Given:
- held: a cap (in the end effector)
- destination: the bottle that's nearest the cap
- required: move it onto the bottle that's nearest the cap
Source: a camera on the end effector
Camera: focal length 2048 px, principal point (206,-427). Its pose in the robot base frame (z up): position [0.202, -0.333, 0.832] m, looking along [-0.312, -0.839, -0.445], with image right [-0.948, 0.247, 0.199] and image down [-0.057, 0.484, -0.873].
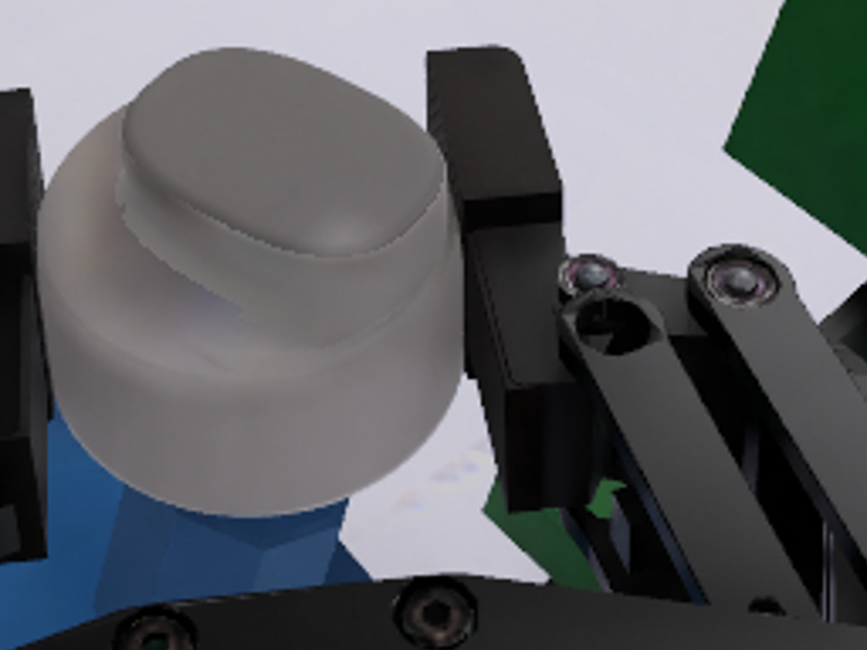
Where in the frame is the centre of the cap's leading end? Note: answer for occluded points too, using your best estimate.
(256,338)

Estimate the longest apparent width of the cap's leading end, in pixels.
417

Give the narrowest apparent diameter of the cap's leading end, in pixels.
333

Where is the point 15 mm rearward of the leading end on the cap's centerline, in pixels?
(245,201)

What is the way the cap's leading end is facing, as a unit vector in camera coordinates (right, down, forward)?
[0.07, 0.88, 0.47]

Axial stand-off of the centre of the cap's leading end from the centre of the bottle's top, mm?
5.1 mm

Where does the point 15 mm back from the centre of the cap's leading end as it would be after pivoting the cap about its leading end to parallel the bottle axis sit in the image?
(297,202)

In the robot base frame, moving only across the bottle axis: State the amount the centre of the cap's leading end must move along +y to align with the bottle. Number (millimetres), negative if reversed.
6.2

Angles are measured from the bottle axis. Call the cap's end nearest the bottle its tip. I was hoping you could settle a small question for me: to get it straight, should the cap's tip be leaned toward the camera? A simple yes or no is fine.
Yes

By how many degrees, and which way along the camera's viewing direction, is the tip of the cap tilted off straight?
5° away from the camera

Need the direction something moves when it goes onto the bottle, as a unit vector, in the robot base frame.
[0.00, 0.00, -1.00]

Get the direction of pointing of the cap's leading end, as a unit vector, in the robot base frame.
[-0.26, 0.05, -0.96]

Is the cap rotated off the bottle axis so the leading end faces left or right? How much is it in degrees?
15° right

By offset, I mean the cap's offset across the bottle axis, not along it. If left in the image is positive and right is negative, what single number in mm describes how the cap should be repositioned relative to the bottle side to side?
-2.1 mm

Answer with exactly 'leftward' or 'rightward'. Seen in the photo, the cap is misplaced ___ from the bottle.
leftward

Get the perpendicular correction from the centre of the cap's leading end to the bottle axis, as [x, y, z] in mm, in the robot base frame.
[1.0, 6.2, 0.0]

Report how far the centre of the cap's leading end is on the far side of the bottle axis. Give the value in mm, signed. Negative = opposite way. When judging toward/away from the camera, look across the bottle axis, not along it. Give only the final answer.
5.9

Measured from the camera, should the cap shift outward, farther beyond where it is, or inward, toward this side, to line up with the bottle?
Inward
